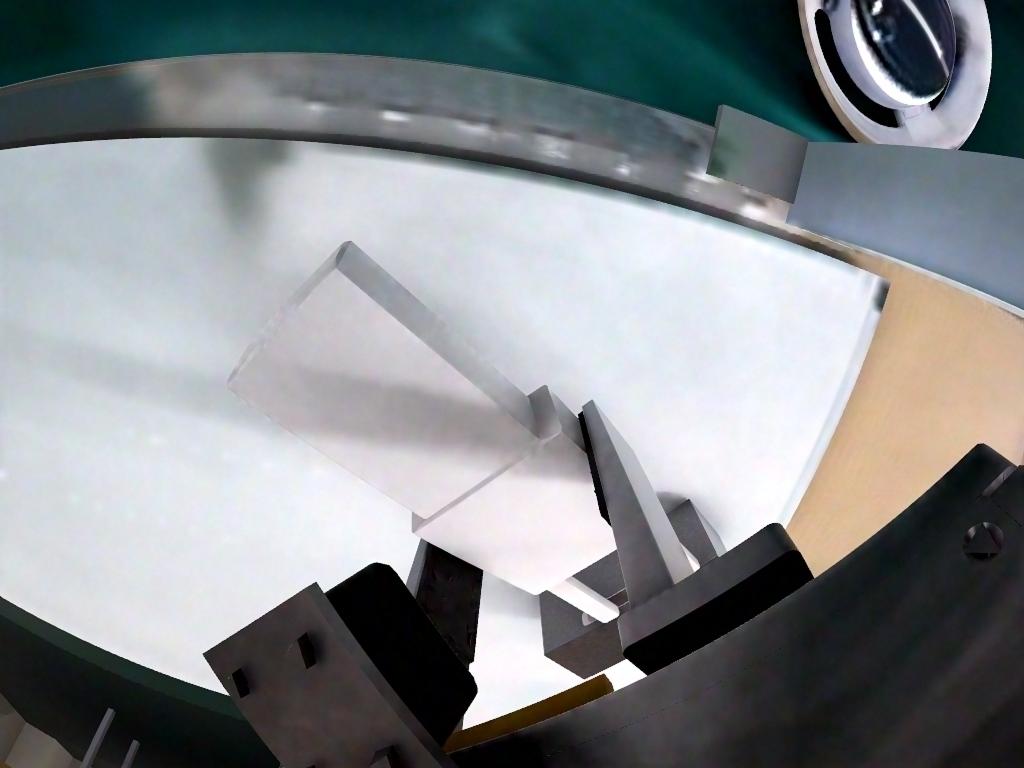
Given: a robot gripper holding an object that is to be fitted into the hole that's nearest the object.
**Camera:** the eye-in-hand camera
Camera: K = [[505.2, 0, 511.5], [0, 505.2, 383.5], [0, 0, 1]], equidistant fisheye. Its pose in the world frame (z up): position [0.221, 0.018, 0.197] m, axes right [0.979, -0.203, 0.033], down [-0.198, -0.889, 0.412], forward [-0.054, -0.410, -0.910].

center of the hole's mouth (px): [633, 590]
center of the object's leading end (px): [649, 592]
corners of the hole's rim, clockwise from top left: [586, 610], [679, 554], [684, 566], [588, 623]
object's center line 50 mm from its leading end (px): [586, 548]
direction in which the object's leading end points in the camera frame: [0.63, 0.59, 0.50]
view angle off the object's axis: 33 degrees
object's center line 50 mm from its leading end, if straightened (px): [580, 529]
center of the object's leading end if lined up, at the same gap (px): [632, 589]
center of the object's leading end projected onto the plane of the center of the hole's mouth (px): [651, 593]
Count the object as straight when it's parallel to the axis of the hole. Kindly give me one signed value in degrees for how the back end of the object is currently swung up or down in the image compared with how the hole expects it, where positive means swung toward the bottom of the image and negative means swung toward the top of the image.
+4°
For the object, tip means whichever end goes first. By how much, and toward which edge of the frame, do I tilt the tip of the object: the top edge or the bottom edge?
4° toward the bottom edge
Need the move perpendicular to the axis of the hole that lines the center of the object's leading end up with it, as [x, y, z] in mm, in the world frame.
[-6.2, -3.4, -6.8]
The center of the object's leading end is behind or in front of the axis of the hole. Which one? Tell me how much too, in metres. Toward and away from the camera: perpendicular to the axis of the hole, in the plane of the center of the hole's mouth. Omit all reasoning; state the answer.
in front, 0.009 m
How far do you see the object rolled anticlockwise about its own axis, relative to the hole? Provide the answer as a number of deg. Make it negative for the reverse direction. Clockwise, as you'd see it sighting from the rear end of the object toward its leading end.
0
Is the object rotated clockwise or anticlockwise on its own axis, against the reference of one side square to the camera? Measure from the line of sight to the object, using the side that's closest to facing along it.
clockwise
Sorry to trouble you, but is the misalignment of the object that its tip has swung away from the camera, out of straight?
Yes
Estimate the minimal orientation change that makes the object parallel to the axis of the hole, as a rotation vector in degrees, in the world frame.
[-10, -5, 0]
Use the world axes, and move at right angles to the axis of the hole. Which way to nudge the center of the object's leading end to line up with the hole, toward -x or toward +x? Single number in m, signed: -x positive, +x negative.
0.006
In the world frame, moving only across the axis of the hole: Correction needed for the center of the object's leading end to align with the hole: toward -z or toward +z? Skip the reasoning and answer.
-z
